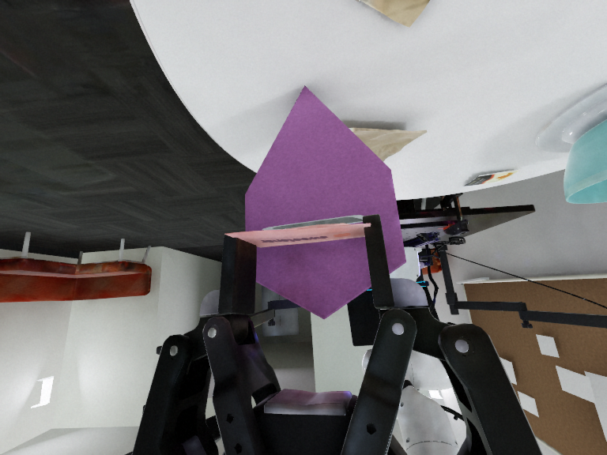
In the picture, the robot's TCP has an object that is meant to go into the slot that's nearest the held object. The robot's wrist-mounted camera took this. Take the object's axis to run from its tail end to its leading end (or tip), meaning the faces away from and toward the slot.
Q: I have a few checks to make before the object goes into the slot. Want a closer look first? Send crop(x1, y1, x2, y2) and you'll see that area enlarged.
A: crop(220, 160, 430, 370)
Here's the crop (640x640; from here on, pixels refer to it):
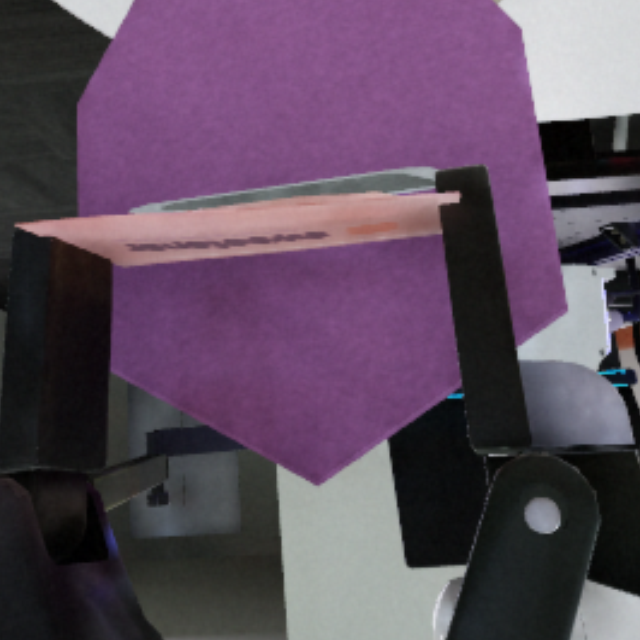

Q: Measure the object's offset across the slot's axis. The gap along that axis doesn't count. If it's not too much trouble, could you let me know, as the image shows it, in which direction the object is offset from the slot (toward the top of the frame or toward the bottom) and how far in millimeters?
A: Toward the bottom of the frame, 17.9 mm

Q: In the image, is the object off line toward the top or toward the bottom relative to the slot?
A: Toward the bottom
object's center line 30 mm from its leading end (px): (228, 214)

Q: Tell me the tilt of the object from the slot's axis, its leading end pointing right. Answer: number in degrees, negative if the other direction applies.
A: 0
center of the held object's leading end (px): (278, 251)
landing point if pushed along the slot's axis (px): (312, 274)
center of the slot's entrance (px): (293, 195)
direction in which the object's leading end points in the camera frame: [0.27, 0.23, 0.94]
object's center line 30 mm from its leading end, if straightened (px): (230, 217)
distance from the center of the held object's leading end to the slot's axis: 18.3 mm
